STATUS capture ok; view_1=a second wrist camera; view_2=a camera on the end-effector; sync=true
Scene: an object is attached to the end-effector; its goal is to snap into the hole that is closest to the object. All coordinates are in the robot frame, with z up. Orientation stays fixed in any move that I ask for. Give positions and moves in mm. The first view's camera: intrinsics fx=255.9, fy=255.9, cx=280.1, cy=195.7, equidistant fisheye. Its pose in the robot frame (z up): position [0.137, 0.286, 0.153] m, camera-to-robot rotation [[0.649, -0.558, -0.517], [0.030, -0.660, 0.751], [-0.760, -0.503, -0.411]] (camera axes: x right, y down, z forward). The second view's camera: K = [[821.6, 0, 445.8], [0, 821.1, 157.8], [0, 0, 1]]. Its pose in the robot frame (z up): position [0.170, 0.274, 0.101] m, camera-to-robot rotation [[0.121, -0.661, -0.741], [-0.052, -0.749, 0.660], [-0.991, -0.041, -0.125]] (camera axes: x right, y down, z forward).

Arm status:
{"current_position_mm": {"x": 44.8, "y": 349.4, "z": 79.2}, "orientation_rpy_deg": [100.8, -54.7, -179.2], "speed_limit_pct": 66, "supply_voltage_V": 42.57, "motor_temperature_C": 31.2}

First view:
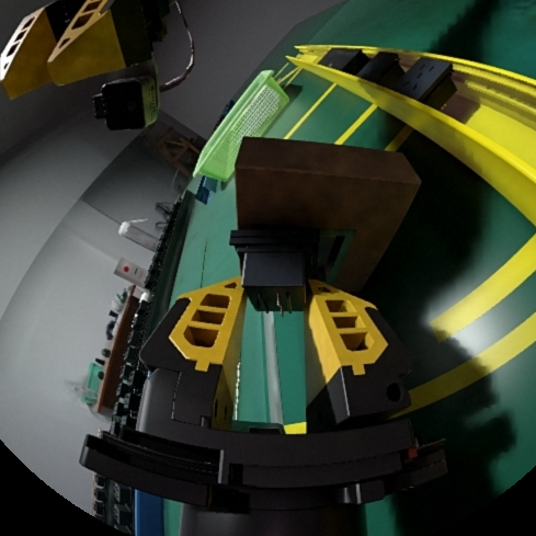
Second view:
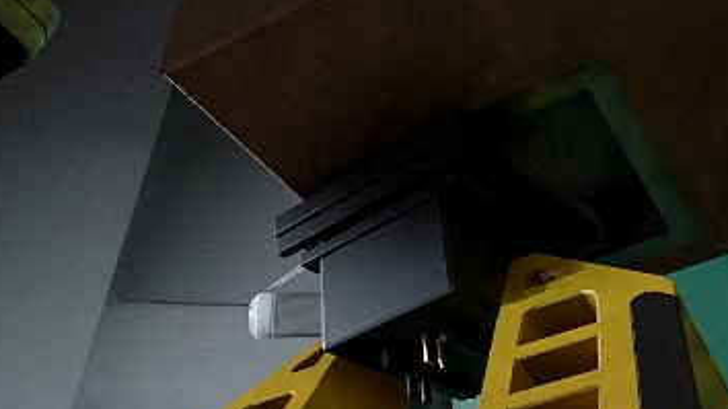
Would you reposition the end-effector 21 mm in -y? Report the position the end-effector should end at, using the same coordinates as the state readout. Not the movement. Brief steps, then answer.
Now at {"x": 44.8, "y": 349.4, "z": 79.2}
Move by {"x": 0.0, "y": -21.0, "z": 0.0}
x: 44.8 + 0.0 = 44.8
y: 349.4 - 21.0 = 328.4
z: 79.2 + 0.0 = 79.2
Final answer: {"x": 44.8, "y": 328.4, "z": 79.2}
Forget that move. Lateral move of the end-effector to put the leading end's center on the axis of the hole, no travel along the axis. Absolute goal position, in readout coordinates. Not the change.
{"x": 42.7, "y": 349.3, "z": 62.5}
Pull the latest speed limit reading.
66%
